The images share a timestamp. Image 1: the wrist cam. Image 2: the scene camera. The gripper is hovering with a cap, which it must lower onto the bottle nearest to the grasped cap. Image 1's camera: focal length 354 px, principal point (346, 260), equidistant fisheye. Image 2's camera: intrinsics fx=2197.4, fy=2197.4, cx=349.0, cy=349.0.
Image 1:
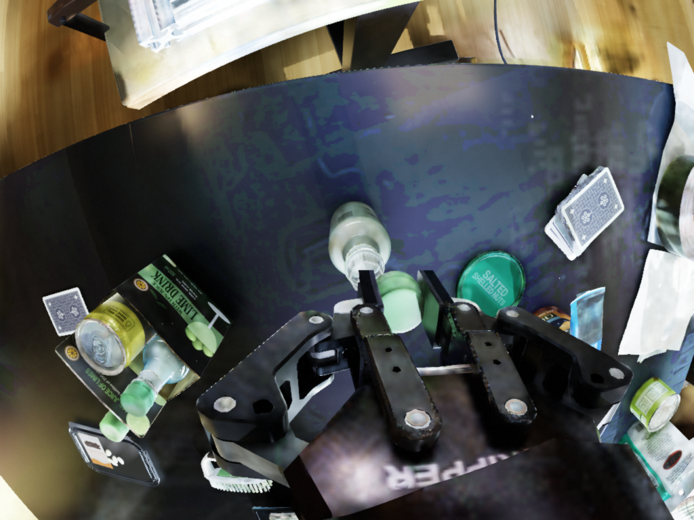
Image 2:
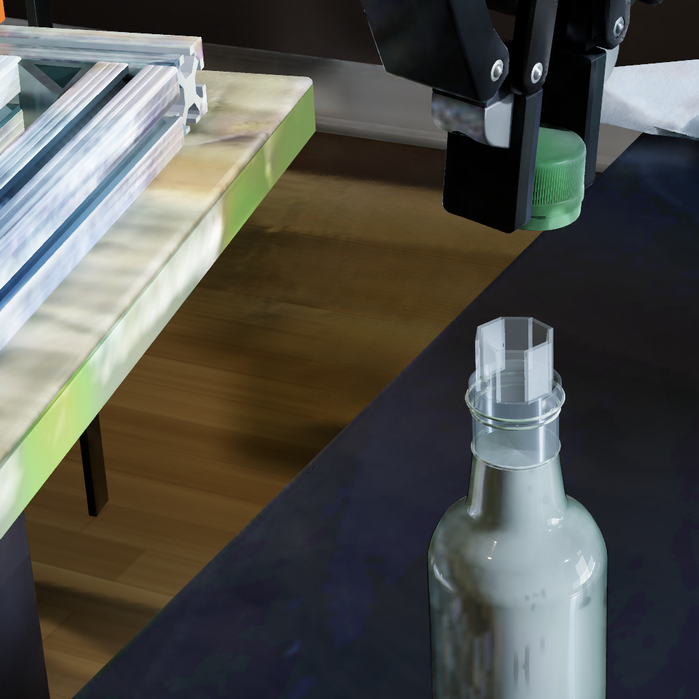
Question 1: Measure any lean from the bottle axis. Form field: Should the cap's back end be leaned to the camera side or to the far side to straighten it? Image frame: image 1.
The back end should be leaned 5° to the camera side.
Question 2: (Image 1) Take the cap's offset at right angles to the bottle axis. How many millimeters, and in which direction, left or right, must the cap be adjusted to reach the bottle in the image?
11.5 mm, left
